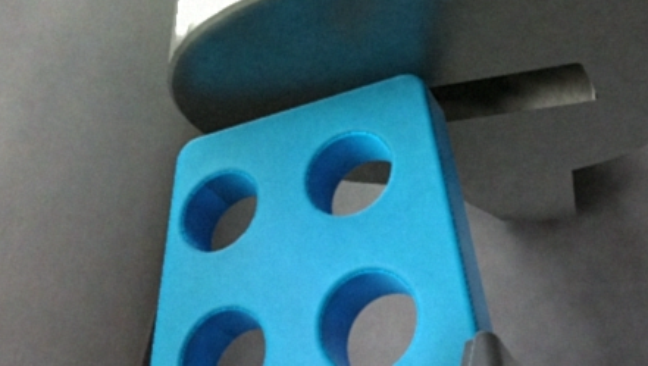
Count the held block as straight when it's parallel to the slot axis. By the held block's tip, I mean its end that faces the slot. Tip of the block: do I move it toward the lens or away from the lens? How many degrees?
Toward the lens, 13°

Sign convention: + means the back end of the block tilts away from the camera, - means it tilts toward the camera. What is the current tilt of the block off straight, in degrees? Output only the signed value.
-13

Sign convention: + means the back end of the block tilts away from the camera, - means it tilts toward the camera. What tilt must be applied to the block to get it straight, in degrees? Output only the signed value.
+13

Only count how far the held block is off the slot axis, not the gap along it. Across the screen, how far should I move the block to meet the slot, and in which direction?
18.9 mm to the right

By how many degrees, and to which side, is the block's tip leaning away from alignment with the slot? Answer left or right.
5 degrees, left
